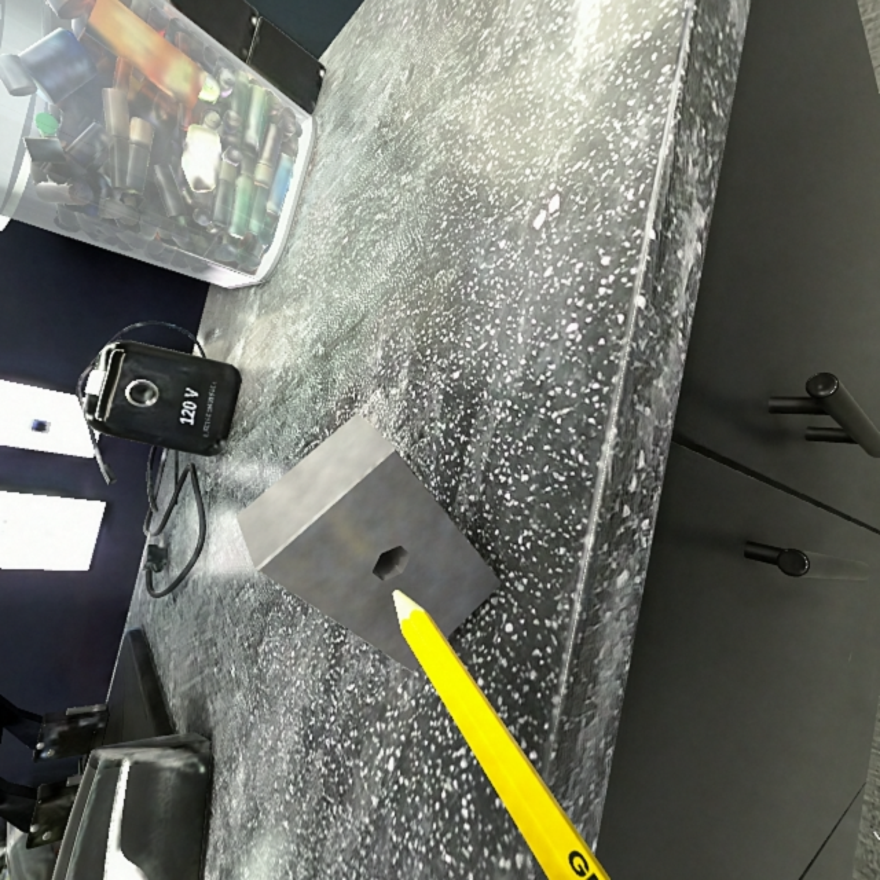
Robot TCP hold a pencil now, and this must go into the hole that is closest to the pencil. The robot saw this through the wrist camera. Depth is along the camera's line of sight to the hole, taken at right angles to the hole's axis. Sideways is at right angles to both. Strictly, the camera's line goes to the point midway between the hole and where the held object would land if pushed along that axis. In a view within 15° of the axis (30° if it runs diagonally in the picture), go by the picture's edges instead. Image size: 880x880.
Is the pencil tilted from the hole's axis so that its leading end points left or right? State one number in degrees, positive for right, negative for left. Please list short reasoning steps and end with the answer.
Leading end at (395, 591)
50 mm back along its center line: (522, 789)
If it were straight, that would be at (528, 784)
The difference has a component of 8.0 px left
At about 6.27 px/mm, that's 8.0 / 6.27 = 1.3 mm
Its tail end leans asin(1.3 / 50) = 1° that way, so its leading end points right
So: 1
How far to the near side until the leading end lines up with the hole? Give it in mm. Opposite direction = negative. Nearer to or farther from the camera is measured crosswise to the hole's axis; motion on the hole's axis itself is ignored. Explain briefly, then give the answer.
Leading end at (395, 591), hole at (391, 563)
Gap along the axis ≈ 6.0 mm
Pushed straight in, it lands at (385, 576)
Its miss has a component of 6.4 px to the far side
Scale that way ≈ 2.61 px/mm
Offset = 6.4 / 2.61 = 2.5 mm
So: 2.5
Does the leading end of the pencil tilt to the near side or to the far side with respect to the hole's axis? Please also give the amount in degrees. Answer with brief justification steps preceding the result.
If it were straight, the pencil would be seen about 51° from end-on
It's seen about 50° from end-on
Its tail end leans 51 - 50 = 1° to the near side, so its leading end points to the far side
So: Far side, 1 deg
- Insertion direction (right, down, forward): [-0.52, -0.41, 0.75]
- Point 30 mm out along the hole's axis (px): (455, 650)
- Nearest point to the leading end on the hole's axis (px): (402, 578)
